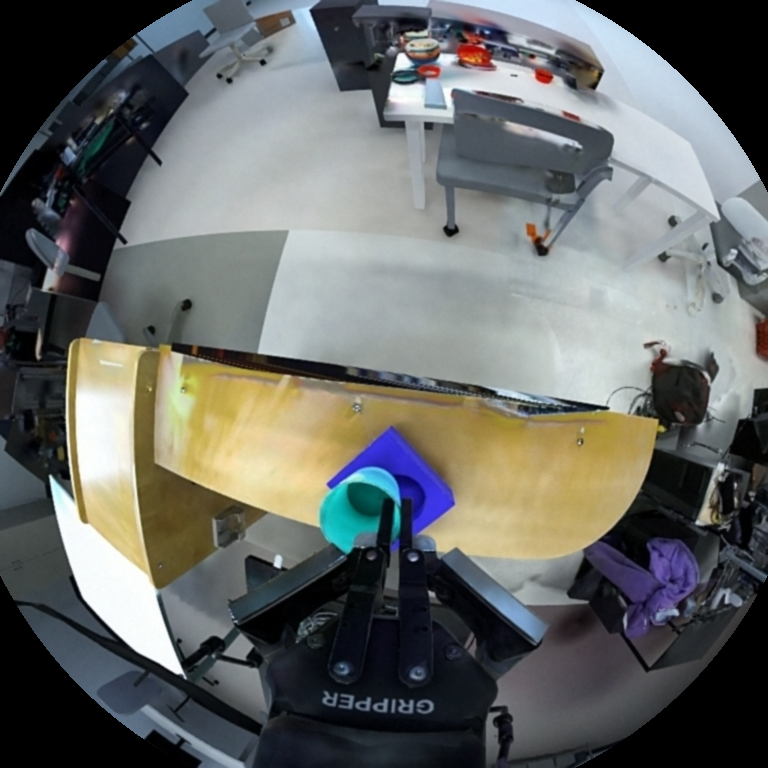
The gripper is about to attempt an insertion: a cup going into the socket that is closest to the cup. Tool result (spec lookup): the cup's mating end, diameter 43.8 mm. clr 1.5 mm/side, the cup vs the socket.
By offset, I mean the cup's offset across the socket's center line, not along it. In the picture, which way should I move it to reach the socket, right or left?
right

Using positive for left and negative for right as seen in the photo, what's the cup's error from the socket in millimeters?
+21.7 mm

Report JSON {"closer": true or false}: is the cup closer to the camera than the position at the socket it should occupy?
{"closer": true}

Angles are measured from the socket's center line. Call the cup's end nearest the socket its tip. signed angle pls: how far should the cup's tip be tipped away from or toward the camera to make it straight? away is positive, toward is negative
-7°
